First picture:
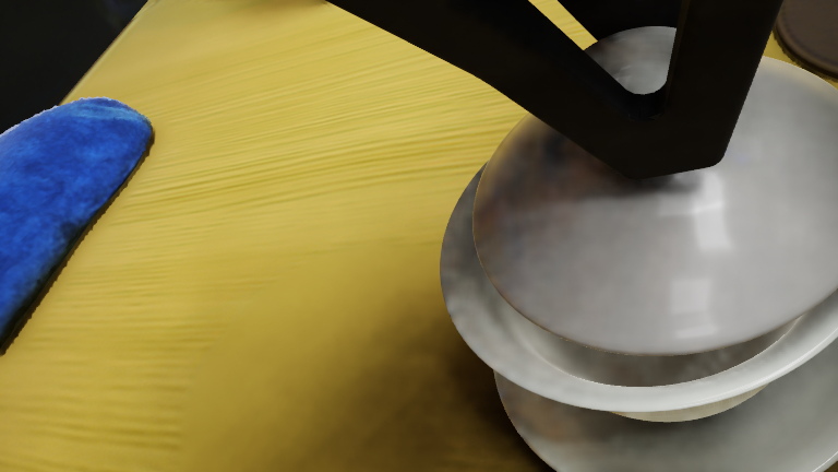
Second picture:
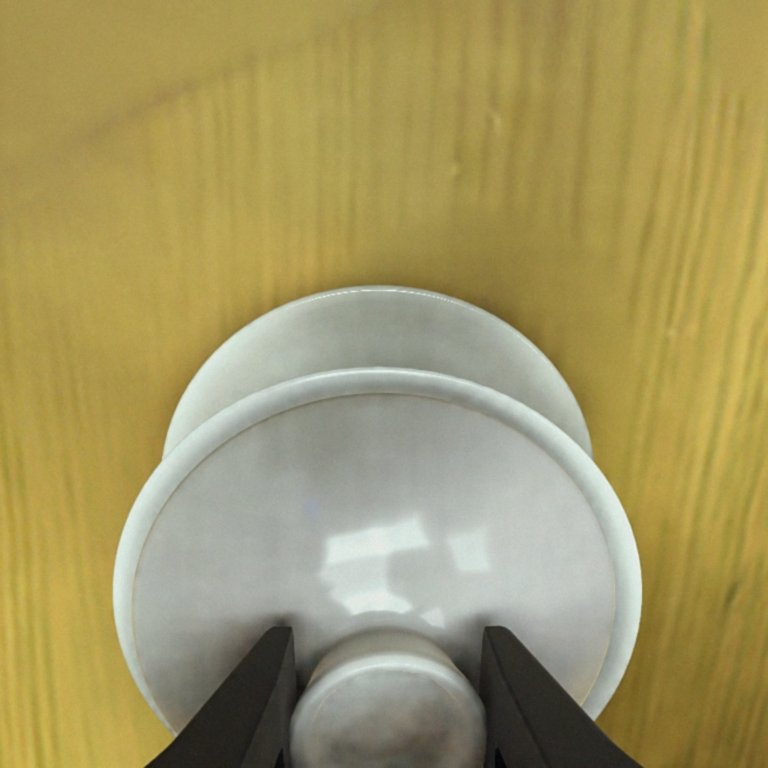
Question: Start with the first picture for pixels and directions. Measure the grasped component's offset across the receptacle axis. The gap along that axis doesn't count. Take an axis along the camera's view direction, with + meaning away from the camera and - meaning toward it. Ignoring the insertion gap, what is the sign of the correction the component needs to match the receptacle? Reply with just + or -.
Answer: +

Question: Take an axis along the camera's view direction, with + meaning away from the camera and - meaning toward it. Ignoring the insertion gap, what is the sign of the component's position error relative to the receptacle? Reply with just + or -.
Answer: -

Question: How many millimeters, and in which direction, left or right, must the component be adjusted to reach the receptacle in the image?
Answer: 5.3 mm, left

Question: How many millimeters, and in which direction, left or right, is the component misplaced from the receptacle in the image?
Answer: 5.3 mm, right

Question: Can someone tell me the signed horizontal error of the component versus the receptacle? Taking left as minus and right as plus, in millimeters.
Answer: +5.3 mm

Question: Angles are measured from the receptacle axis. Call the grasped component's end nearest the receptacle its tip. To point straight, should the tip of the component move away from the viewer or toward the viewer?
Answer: toward

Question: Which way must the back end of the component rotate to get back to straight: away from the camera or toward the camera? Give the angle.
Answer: Away from the camera, 3°
